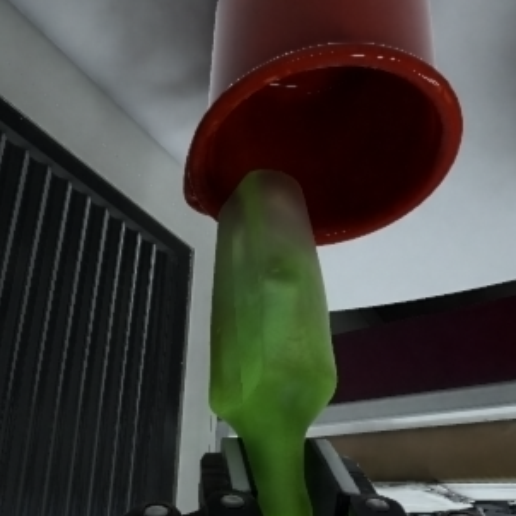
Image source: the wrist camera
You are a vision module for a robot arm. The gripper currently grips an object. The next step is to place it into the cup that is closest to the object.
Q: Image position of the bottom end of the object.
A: (258, 201)
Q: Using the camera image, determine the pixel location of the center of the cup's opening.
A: (315, 173)
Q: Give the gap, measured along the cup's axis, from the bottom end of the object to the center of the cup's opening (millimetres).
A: 4.2 mm
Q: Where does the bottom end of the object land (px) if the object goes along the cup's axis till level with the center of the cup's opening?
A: (258, 191)
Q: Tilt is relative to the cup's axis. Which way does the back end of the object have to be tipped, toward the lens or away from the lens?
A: Away from the lens
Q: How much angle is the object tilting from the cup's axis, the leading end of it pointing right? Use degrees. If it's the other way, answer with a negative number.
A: -4
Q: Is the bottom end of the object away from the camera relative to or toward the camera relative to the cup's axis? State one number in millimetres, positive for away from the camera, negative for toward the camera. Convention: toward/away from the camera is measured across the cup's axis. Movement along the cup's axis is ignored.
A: 6.8
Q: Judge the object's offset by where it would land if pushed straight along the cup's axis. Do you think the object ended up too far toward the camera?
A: No
